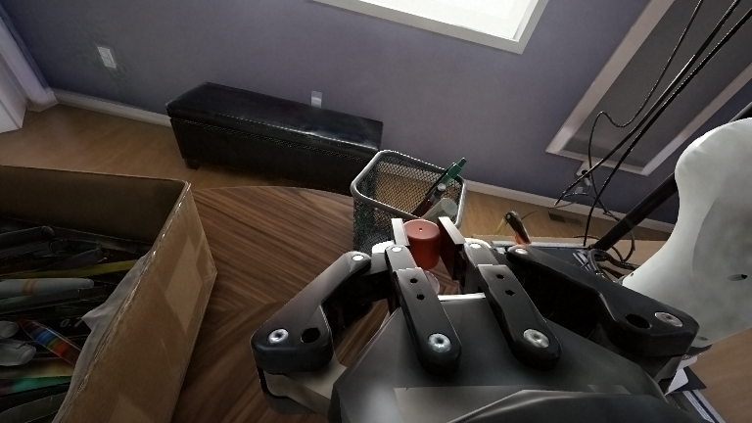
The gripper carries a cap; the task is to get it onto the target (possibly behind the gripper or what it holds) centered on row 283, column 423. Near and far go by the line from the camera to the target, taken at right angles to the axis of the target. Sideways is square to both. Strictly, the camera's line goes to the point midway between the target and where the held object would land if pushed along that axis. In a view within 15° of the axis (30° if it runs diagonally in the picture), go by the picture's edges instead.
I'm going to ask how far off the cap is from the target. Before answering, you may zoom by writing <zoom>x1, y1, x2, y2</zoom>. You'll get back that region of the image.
<zoom>340, 220, 460, 340</zoom>
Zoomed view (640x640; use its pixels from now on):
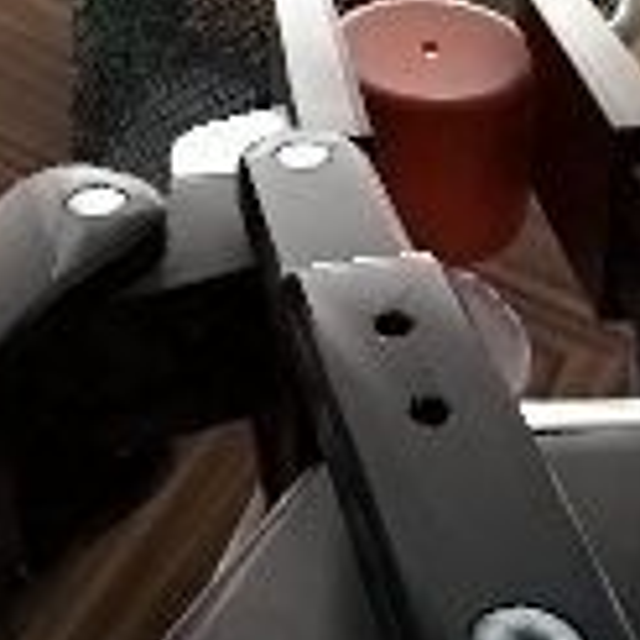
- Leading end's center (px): (419, 199)
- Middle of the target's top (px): (444, 336)
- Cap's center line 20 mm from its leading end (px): (429, 59)
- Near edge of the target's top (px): (411, 403)
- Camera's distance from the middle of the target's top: 19.3 cm
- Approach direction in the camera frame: [-0.21, 0.74, 0.64]
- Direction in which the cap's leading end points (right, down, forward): [0.01, 0.88, 0.47]
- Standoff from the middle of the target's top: 18.7 mm
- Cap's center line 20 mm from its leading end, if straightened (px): (474, 87)
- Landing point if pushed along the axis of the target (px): (374, 290)
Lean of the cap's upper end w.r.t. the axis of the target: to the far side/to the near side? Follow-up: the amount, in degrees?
Far side, 5.2°
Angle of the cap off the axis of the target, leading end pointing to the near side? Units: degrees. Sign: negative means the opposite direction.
5.2
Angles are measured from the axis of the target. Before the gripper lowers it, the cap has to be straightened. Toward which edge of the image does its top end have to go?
Right
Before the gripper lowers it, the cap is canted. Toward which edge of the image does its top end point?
Left
